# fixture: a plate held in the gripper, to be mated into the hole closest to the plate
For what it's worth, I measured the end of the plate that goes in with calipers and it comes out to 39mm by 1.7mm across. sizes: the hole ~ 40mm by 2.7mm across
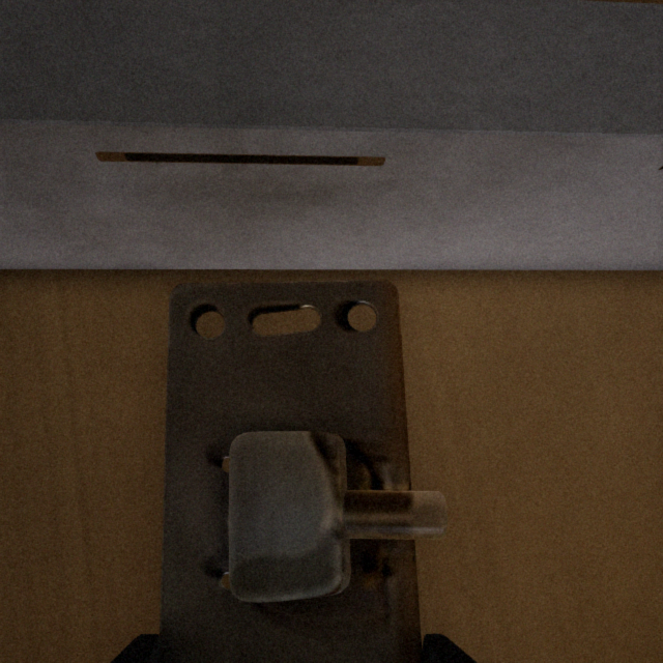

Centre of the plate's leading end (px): (282, 280)
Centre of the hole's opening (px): (243, 159)
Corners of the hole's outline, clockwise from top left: (123, 153), (359, 157), (357, 164), (126, 160)
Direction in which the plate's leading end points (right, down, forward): [-0.04, -0.97, 0.26]
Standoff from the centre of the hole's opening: 21 mm
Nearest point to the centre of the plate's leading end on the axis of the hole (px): (244, 273)
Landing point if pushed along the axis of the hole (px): (280, 169)
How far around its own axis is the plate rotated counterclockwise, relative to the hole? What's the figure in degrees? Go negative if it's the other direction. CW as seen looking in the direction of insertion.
+5.9
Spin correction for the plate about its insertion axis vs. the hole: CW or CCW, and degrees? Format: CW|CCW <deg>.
CW 5.9
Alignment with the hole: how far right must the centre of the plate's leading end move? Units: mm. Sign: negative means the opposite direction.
-6
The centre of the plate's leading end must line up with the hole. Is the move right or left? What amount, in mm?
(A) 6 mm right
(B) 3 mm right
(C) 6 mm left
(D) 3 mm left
C
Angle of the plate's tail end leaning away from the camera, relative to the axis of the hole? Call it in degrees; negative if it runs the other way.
-0.3
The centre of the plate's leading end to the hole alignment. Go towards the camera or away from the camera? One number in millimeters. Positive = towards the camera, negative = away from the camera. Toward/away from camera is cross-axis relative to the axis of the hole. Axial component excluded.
+4
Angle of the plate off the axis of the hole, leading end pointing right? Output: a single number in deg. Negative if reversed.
-0.2
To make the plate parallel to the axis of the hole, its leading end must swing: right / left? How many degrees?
Right, 0.2 degrees
